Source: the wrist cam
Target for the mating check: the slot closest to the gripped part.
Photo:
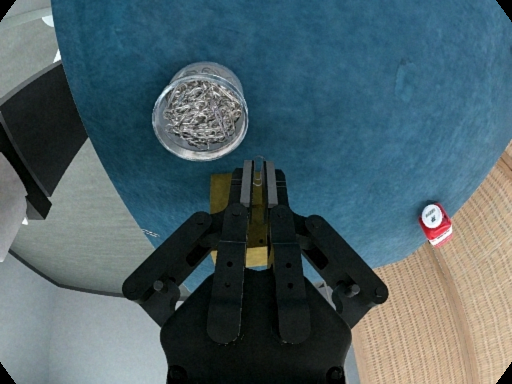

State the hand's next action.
Turn the gripped part 16 deg counterclockwise, as seen from its back end. Then push it straight in.
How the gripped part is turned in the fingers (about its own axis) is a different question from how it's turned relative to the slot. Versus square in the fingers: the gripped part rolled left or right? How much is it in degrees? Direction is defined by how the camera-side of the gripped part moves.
Unclear from this view: somewhere between 21 deg left and 12 deg right. I'd look again from closer, or from another side.
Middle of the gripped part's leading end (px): (257, 185)
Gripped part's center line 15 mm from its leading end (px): (258, 170)
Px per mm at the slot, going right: 1.2
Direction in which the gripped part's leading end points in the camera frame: [-0.04, 0.65, 0.76]
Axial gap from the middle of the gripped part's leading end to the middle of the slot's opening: 24.7 mm
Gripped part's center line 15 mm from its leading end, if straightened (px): (258, 170)
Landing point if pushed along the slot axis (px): (255, 206)
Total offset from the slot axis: 0.3 mm
